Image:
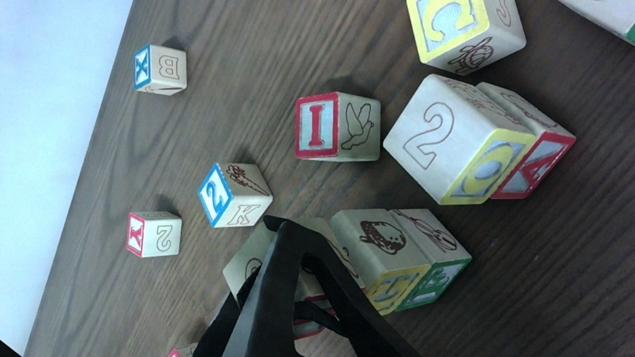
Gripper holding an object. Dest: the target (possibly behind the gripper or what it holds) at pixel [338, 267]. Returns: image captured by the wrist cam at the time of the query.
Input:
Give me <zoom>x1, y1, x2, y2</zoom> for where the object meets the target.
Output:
<zoom>220, 157, 420, 357</zoom>
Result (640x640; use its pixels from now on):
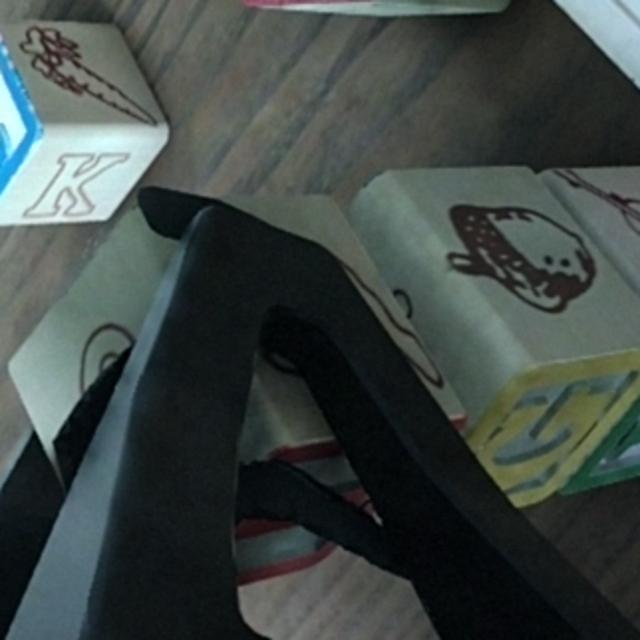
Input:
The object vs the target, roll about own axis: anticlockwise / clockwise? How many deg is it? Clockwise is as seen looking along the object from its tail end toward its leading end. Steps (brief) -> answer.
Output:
Across its leading end, its midline runs from (267, 274) to (395, 494)
Matched to the target, that would run from (261, 282) to (402, 487)
So it's rolled about 5° clockwise
=> Clockwise, 5°
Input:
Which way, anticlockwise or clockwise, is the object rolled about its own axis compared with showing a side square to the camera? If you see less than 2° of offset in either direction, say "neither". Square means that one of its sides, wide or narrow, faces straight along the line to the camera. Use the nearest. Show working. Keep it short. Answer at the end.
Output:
Across its leading end, its midline runs from (267, 274) to (395, 494)
Square to the camera, that would run from (311, 247) to (347, 516)
So it's rolled about 30° anticlockwise
=> Anticlockwise
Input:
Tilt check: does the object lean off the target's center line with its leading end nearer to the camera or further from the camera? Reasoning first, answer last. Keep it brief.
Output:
If it were straight, the object would be seen about 47° from end-on
It's seen about 43° from end-on
Its tail end leans 47 - 43 = 4° nearer to the camera, so its leading end points further from the camera
=> Further
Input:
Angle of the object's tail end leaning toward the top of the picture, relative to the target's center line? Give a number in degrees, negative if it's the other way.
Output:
1
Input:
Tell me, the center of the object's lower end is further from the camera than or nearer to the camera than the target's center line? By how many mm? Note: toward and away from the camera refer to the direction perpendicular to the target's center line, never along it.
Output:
Further, 1.7 mm
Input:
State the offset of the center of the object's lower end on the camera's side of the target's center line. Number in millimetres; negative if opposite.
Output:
-1.7
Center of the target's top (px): (377, 355)
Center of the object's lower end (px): (329, 380)
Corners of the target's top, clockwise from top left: (369, 170), (522, 374), (385, 542), (255, 338)
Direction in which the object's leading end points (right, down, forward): [0.68, 0.05, 0.73]
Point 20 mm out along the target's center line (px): (246, 374)
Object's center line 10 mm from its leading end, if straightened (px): (262, 390)
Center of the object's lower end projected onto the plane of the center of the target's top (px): (370, 373)
